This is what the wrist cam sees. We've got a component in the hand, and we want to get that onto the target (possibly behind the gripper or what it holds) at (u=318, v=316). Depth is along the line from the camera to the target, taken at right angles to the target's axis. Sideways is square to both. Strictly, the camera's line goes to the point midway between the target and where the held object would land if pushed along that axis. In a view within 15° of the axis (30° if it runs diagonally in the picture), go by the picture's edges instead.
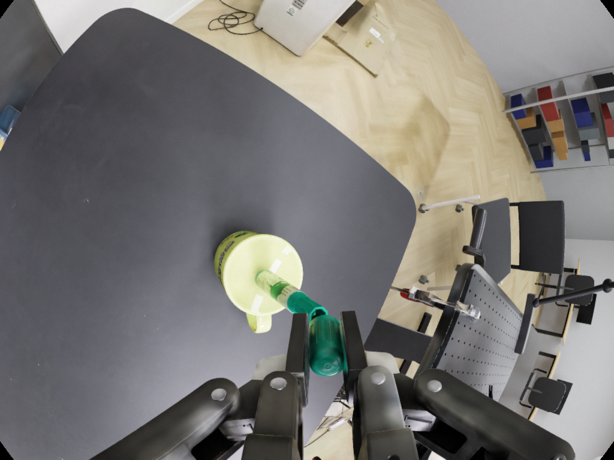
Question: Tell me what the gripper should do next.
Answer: Tilt the component's back end 19.5 degrees up in the image and 19.0 degrees farther from the camera, pivoting on its leading end. Shift the component 3.9 mm up in the image and 4.6 mm farther from the camera. Then push it straight on.
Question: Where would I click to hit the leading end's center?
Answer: (324, 329)
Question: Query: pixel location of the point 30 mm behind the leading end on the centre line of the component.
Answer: (327, 361)
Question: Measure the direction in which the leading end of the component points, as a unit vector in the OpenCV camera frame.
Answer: [0.03, -0.08, 1.00]
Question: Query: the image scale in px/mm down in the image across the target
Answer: 1.7
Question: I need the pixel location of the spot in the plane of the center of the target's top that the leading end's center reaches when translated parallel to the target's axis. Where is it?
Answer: (309, 318)
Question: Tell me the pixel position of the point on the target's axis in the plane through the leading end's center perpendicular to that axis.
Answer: (335, 327)
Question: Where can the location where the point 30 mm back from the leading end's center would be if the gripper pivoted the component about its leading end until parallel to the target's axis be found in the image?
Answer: (359, 353)
